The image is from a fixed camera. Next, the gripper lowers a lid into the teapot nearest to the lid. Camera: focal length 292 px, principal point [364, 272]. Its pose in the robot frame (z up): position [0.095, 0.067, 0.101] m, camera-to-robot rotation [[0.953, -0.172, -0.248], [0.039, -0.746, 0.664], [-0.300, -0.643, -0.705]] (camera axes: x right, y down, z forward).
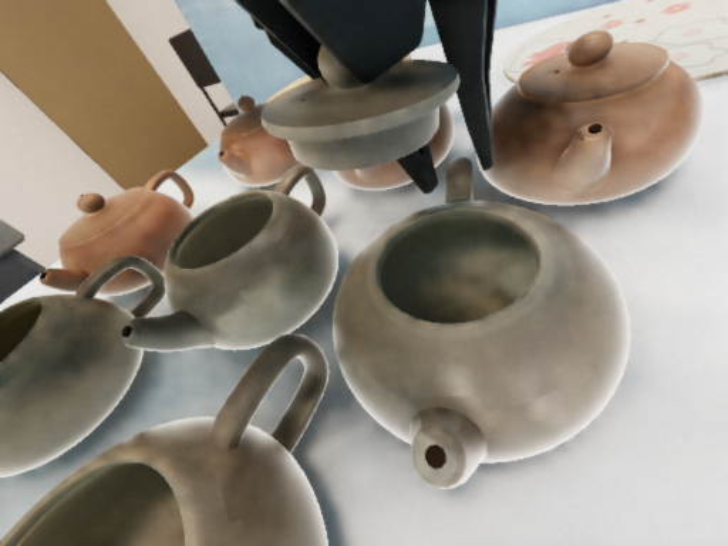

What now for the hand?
Tilt the lid's tail end 7 degrees left and 2 degrees toward the camera, pivoting on its leading end. Shift the lid 14.0 mm right and 20.1 mm toward the camera. Then slide it straight in.

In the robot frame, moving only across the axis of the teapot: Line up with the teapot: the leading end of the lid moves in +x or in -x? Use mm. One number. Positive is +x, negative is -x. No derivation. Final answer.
15.4

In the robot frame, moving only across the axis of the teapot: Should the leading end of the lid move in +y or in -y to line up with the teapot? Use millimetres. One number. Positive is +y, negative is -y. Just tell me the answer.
-19.1

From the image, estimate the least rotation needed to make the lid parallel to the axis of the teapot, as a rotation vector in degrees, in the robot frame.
[3, -7, 0]

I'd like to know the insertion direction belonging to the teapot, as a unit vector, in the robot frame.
[0.00, 0.00, -1.00]

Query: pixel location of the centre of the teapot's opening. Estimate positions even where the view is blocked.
[449, 257]

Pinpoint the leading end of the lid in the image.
[364, 136]

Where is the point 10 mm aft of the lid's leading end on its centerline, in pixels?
[356, 90]

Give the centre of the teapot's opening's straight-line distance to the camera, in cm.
8.0 cm

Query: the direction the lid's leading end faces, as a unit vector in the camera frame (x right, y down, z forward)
[0.18, 0.69, 0.70]

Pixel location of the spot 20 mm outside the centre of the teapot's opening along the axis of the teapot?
[441, 193]

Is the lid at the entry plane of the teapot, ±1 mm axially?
no

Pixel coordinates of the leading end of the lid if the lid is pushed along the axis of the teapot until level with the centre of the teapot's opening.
[391, 223]

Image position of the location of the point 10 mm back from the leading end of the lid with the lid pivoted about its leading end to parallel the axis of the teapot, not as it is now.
[350, 92]
